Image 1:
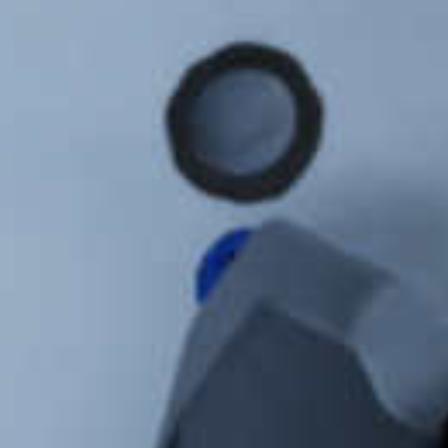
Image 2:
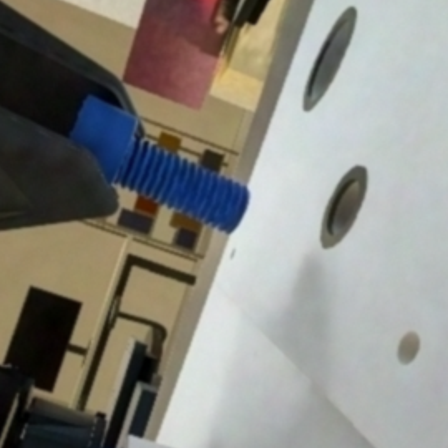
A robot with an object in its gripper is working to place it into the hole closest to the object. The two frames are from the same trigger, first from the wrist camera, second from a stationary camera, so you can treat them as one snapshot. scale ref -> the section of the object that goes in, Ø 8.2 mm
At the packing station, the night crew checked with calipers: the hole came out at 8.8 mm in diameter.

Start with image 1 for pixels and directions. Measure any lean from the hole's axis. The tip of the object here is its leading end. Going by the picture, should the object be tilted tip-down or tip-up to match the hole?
tip-up

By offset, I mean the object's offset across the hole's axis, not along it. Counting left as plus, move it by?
-2.6 mm

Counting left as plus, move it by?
-2.6 mm

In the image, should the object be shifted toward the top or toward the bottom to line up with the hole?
Toward the top
